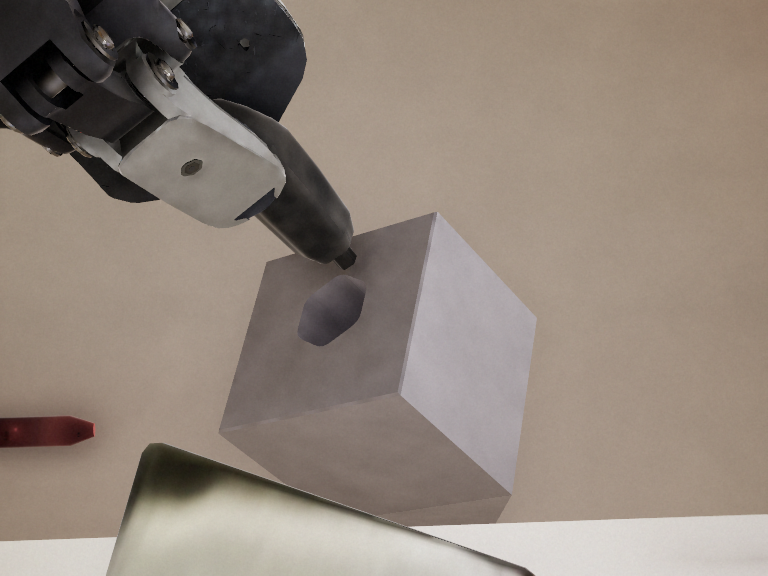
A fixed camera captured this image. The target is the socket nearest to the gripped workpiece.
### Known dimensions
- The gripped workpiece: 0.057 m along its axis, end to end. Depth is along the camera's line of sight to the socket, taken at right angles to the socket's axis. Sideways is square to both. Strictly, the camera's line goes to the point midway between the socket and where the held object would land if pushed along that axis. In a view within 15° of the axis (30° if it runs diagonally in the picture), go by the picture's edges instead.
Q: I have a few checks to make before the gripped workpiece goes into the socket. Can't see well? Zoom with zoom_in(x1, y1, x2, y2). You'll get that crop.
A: zoom_in(220, 140, 500, 420)
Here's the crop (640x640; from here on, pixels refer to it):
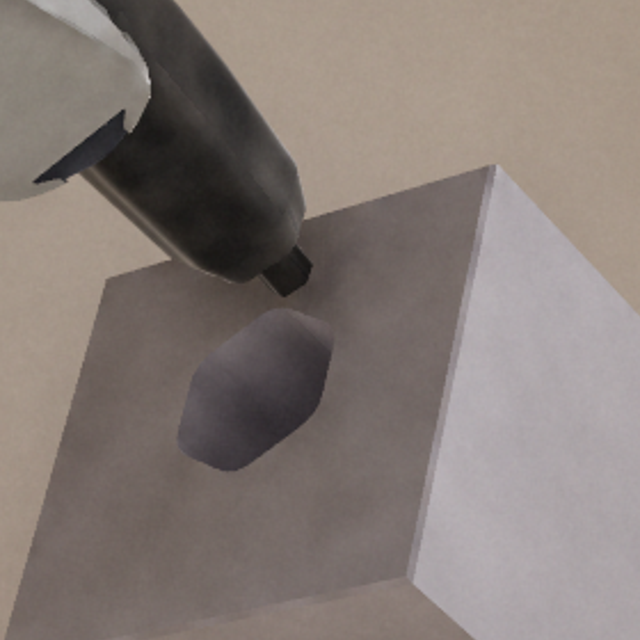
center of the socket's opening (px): [255, 388]
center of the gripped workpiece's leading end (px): [291, 276]
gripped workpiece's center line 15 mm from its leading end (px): [214, 189]
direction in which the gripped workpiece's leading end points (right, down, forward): [0.52, 0.60, 0.61]
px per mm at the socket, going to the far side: 5.6
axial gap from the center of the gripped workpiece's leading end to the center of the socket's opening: 2.7 mm
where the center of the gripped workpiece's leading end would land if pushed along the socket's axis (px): [305, 290]
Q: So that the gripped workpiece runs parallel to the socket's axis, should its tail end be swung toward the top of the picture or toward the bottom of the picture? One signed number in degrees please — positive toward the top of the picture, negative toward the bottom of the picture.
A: -4
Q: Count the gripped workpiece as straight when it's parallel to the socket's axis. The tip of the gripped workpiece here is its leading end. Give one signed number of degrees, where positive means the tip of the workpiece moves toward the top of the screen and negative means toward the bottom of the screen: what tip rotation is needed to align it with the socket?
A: 4
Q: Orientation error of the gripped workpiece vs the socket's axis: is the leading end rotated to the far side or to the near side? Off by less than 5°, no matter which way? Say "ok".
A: ok
